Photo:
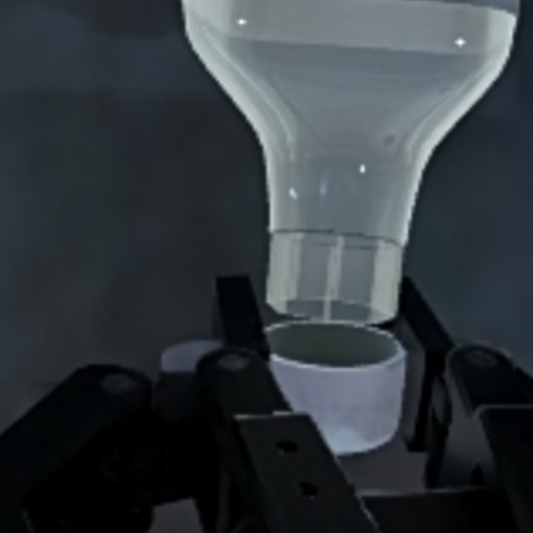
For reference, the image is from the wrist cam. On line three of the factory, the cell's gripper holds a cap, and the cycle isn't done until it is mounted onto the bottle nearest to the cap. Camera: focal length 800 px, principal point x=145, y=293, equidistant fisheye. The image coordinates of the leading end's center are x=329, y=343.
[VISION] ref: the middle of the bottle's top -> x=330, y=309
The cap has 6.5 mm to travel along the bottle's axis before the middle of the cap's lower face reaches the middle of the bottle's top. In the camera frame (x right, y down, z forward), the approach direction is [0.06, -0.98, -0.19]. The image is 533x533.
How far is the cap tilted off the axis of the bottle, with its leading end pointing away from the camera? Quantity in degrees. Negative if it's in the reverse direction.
-5

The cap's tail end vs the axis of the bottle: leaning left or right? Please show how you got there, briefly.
Leading end at x=329, y=343
10 mm back along its center line: x=325, y=391
If it were straight, that would be at x=323, y=392
The difference has a component of 2.3 px right
At about 5.06 px/mm, that's 2.3 / 5.06 = 0.5 mm
Its tail end leans asin(0.5 / 10) = 3° that way, so its leading end points left
Answer: Right
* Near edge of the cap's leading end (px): x=326, y=370
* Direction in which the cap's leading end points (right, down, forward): [0.00, -0.97, -0.26]
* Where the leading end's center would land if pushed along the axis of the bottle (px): x=333, y=309
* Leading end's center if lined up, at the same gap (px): x=326, y=342
